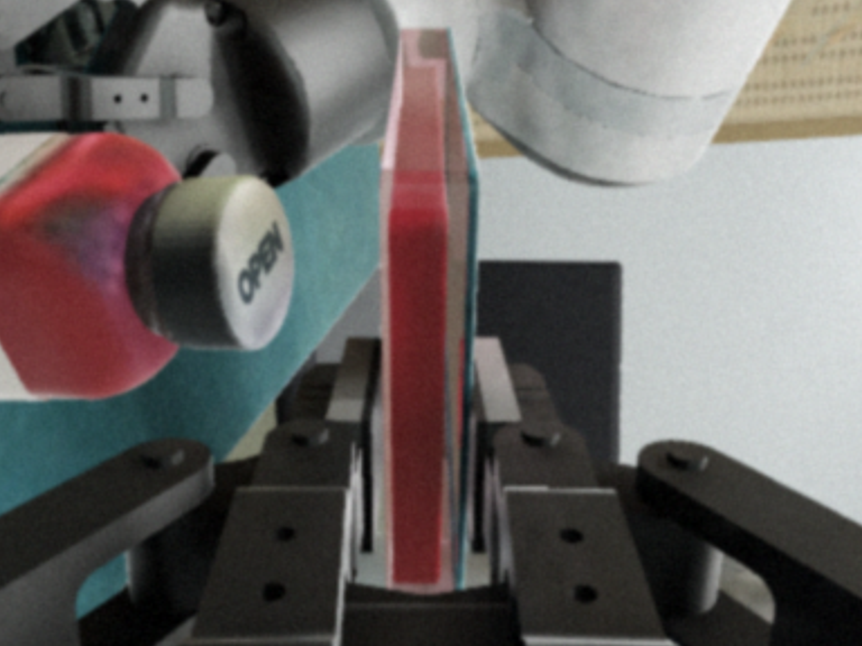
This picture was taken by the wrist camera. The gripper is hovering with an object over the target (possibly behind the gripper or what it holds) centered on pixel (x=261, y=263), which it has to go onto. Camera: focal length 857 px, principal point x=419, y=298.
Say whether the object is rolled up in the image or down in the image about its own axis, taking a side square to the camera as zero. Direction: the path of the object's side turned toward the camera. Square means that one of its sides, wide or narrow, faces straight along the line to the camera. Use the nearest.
down
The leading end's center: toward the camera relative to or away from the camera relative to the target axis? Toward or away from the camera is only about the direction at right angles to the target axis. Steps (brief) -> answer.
Leading end at x=395, y=271, target at x=261, y=263
Gap along the axis ≈ 37.1 mm
Pushed straight on, it lands at x=244, y=270
Its miss has a component of 17.8 px toward the camera
Scale that way ≈ 1.86 px/mm
Offset = 17.8 / 1.86 = 9.6 mm
So: toward
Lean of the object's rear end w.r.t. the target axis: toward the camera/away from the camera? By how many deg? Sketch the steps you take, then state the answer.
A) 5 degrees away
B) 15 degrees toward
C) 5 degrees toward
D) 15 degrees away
If it were straight, the object would be seen about 73° from end-on
It's seen about 88° from end-on
Its rear end leans 88 - 73 = 15° away from the camera, so its leading end points toward the camera
So: D
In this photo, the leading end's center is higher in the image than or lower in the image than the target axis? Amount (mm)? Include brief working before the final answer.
Leading end at x=395, y=271, target at x=261, y=263
Gap along the axis ≈ 37.1 mm
Pushed straight on, it lands at x=244, y=270
Its miss has a component of 7.1 px down in the image
Scale that way ≈ 4.15 px/mm
Offset = 7.1 / 4.15 = 1.7 mm
So: lower, 1.7 mm
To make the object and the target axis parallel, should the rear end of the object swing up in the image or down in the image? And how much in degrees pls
0 degrees
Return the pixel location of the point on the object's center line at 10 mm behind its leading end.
x=439, y=271
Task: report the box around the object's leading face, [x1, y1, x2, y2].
[378, 26, 402, 639]
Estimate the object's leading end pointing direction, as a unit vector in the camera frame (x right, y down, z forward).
[-1.00, -0.01, 0.00]
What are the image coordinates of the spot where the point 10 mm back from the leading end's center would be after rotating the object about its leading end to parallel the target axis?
x=438, y=271
